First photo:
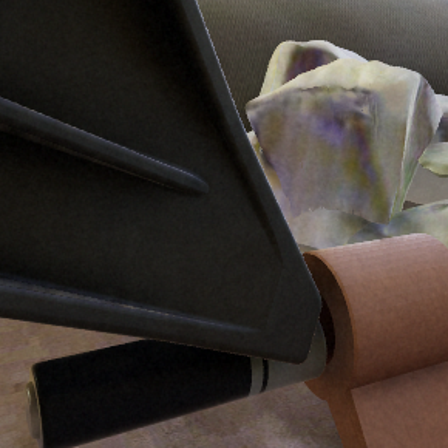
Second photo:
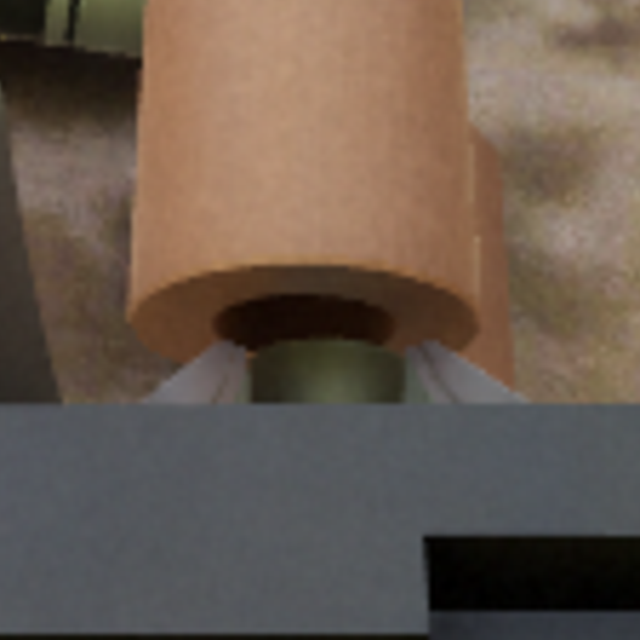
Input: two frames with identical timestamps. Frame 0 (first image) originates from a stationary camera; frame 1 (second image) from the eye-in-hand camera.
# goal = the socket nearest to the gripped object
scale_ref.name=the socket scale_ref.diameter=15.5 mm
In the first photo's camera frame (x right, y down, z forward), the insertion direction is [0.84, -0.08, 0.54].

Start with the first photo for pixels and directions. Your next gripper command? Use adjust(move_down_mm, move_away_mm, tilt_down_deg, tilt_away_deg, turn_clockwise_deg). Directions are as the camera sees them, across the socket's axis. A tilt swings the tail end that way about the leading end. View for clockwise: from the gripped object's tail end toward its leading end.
adjust(-2.3, 1.2, -1, 0, 0)
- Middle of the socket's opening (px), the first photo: (315, 326)
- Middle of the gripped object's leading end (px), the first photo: (314, 339)
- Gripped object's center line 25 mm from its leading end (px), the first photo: (189, 371)
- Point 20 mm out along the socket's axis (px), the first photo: (218, 349)
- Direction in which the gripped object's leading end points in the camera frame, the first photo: [0.84, -0.09, 0.54]
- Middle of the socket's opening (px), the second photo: (304, 327)
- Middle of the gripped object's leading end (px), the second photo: (326, 349)
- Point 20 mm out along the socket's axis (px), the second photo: (305, 600)
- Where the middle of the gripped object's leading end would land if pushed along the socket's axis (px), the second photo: (326, 334)
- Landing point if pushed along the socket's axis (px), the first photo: (320, 337)
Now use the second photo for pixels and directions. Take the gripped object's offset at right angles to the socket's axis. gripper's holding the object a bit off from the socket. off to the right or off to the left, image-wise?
to the right
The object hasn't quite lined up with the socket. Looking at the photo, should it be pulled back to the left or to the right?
It should be pulled back to the left.
